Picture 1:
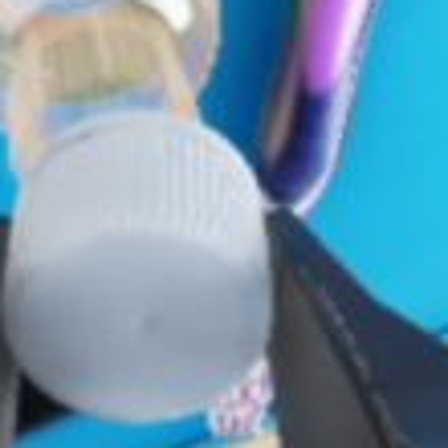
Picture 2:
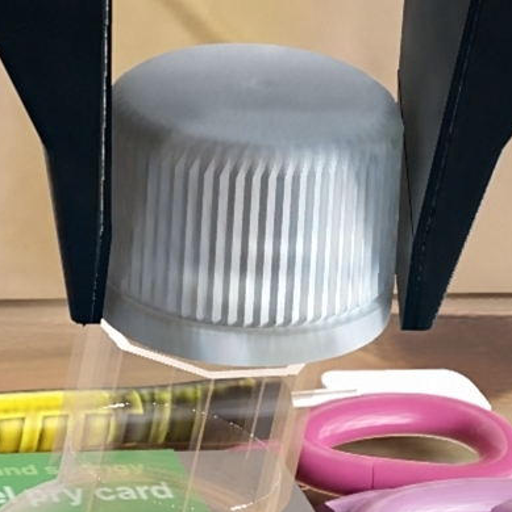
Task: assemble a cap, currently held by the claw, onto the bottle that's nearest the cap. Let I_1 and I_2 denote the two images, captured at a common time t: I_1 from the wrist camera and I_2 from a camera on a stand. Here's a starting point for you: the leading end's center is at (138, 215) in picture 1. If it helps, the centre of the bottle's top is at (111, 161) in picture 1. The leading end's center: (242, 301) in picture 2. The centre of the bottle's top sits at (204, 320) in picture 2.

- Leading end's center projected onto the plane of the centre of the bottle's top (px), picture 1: (133, 192)
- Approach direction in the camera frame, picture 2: [-0.19, 0.87, 0.45]
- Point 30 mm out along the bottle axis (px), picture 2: (258, 68)
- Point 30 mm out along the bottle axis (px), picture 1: (142, 308)
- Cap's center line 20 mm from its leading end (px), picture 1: (136, 312)
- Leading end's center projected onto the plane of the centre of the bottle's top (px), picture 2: (232, 346)

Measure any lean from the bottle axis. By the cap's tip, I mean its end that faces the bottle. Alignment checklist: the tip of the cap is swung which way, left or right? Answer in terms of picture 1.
right

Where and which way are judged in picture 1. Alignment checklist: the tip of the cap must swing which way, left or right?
left

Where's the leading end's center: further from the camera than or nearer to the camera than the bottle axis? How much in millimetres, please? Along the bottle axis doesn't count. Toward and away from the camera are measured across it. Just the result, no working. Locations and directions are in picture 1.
Further, 5 mm

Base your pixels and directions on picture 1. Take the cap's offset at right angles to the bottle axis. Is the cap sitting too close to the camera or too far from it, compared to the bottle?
Too far

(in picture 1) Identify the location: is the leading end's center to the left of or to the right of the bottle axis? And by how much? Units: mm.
Right, 2 mm

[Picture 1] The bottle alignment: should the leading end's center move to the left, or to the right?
Left
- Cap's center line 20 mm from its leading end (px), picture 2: (252, 127)

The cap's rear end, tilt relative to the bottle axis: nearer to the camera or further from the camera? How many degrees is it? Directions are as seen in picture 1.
Nearer, 3 degrees
